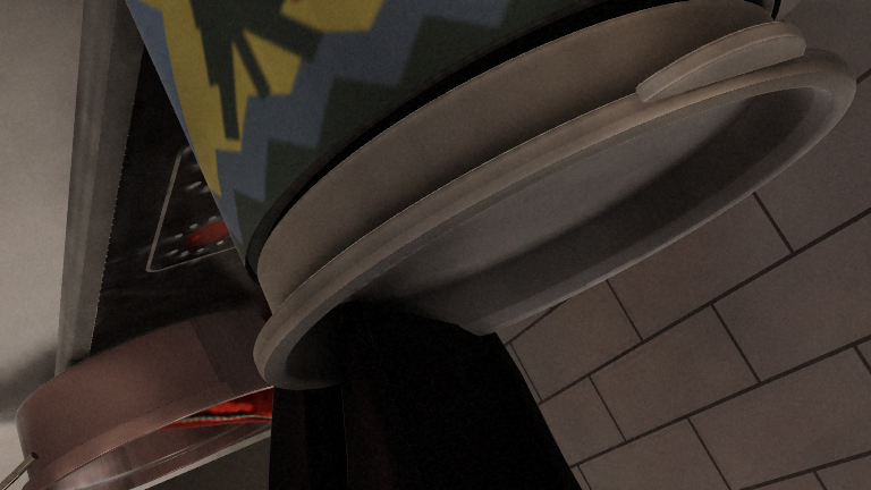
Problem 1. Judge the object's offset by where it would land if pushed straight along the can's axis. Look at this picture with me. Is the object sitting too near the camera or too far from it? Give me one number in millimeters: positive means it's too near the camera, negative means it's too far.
+3.5 mm

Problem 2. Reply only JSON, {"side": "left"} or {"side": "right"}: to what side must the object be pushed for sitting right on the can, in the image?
{"side": "right"}

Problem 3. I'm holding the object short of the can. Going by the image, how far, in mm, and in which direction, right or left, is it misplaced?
0.8 mm, left
